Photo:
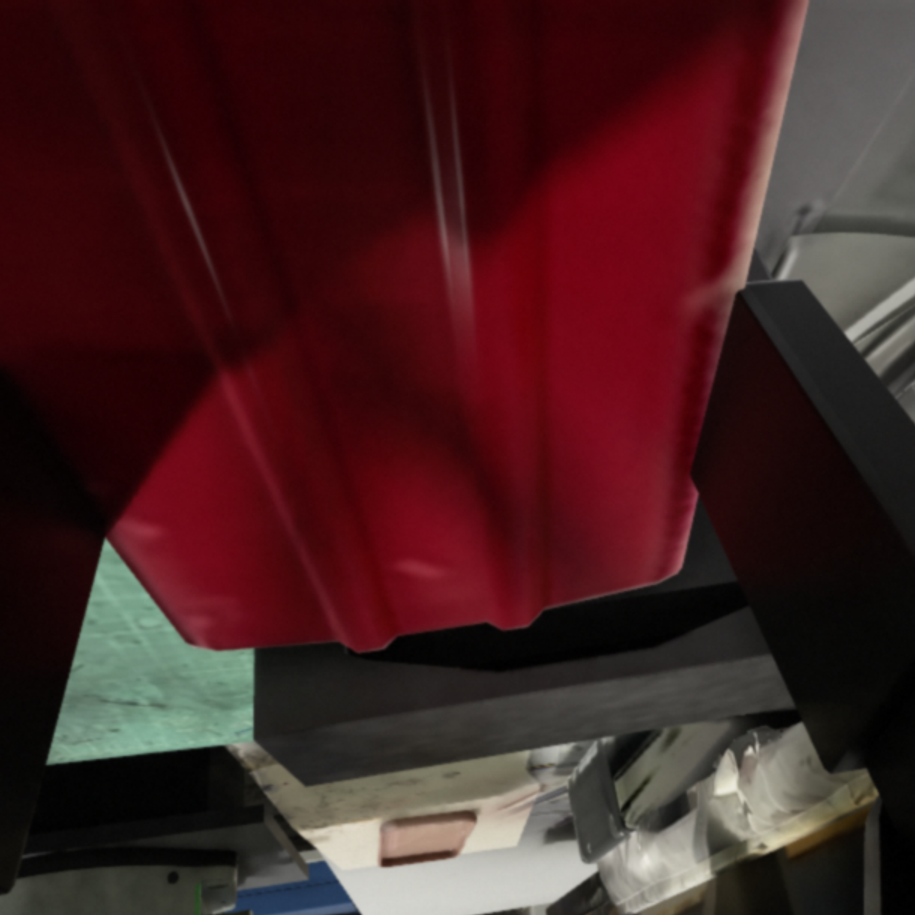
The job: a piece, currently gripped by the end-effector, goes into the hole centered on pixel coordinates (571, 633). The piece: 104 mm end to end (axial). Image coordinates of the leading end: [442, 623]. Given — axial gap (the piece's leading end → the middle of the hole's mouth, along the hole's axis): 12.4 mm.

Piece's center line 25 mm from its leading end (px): [411, 488]
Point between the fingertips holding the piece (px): [392, 370]
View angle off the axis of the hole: 25°
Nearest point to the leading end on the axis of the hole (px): [575, 592]
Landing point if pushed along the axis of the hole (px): [452, 661]
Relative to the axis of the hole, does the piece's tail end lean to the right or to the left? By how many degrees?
0°
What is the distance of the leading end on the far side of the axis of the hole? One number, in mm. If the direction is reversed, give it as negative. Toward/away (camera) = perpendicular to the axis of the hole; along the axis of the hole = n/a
-2.9
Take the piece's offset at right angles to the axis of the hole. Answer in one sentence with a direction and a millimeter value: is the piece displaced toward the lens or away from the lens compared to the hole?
It is displaced 2.9 mm toward the lens.
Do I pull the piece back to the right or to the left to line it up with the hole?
right
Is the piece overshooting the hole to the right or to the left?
left
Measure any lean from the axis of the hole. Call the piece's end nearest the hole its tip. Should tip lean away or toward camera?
away
